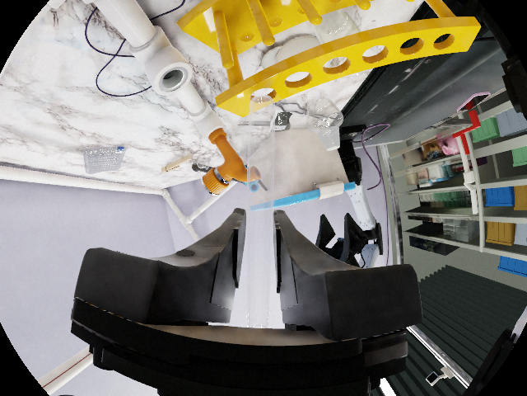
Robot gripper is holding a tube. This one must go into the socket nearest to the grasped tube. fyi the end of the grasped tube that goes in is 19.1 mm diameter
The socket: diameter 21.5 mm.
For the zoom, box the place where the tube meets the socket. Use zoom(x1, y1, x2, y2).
zoom(200, 50, 330, 180)
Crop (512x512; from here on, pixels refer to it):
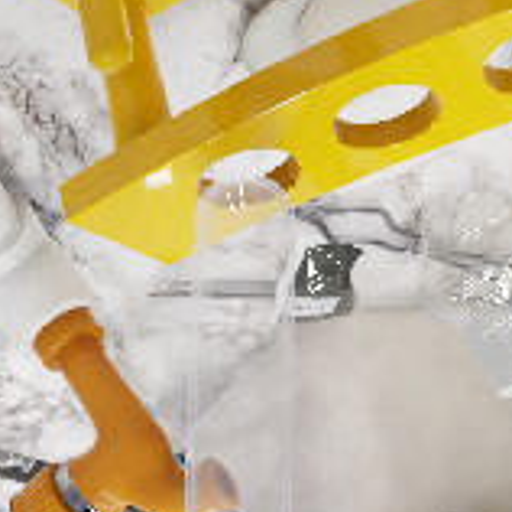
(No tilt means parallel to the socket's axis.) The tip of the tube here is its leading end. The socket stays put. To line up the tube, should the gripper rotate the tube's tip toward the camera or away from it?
Rotate the tip 5° away from the camera.
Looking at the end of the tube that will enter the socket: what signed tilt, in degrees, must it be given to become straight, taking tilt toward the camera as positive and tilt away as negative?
-5°
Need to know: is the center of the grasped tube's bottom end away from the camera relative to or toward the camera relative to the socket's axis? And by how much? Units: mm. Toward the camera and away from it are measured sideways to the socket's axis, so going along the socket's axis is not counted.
Toward, 9.1 mm
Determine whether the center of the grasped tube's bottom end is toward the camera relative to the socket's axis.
Yes
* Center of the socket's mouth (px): [249, 179]
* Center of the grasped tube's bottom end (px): [245, 177]
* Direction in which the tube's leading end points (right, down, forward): [0.02, -1.00, -0.07]
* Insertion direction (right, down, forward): [-0.21, -0.98, 0.04]
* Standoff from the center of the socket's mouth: 4.7 mm
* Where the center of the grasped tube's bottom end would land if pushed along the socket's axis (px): [240, 158]
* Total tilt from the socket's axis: 15°
